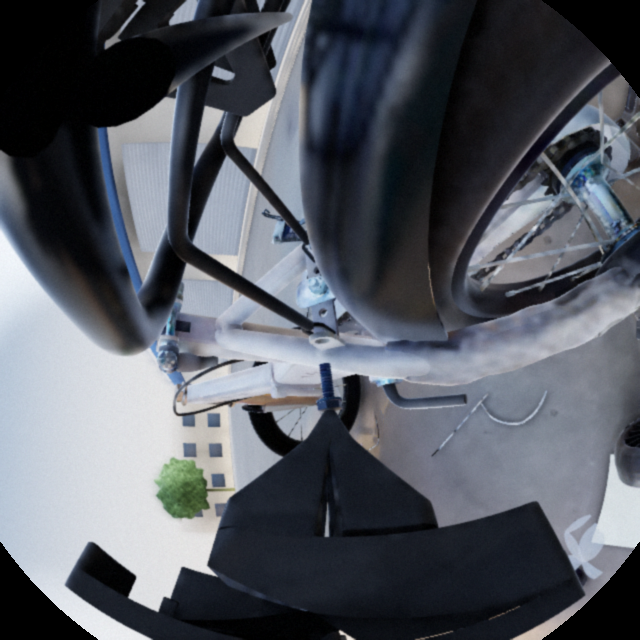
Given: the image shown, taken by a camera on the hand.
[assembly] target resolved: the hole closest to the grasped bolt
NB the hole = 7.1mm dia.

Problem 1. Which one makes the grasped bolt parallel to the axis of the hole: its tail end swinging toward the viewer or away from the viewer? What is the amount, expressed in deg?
Away, 5 degrees
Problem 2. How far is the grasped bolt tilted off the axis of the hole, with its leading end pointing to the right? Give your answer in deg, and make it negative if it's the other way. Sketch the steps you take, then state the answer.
Leading end at (324, 365)
20 mm back along its center line: (329, 406)
If it were straight, that would be at (329, 406)
The difference has a component of 0.8 px to the right
At about 2.2 px/mm, that's 0.8 / 2.2 = 0.4 mm
Its tail end leans asin(0.4 / 20) = 1° that way, so its leading end points to the left
So: -1
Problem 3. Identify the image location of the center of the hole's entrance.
(322, 341)
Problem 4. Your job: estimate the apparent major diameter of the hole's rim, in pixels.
15 px
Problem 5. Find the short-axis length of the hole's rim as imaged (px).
5 px
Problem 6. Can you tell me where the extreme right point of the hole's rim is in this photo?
(329, 340)
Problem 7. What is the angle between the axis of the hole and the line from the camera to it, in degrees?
71 degrees
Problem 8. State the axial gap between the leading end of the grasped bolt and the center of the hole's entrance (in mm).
11.0 mm
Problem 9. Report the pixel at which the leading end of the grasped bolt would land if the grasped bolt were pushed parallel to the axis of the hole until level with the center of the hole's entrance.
(322, 343)
